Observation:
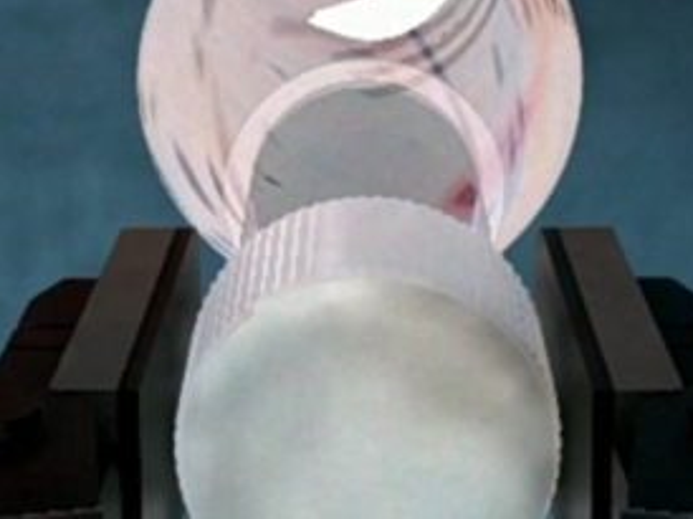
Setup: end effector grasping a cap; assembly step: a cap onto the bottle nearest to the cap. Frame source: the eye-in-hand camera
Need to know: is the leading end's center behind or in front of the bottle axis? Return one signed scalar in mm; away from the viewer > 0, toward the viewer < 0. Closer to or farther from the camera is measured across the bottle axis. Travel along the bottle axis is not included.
4.2

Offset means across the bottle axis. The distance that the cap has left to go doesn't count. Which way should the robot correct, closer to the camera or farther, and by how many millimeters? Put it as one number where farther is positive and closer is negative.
-4.2 mm
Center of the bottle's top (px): (364, 199)
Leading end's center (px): (367, 362)
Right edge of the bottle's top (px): (507, 194)
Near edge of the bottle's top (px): (359, 60)
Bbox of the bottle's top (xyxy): [223, 61, 505, 332]
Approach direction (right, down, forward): [-0.01, -0.16, 0.99]
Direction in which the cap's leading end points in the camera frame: [0.00, -0.17, 0.99]
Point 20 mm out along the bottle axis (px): (366, 264)
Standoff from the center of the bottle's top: 34.0 mm
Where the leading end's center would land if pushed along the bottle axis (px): (363, 234)
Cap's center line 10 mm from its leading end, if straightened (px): (369, 412)
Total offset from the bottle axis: 4.2 mm
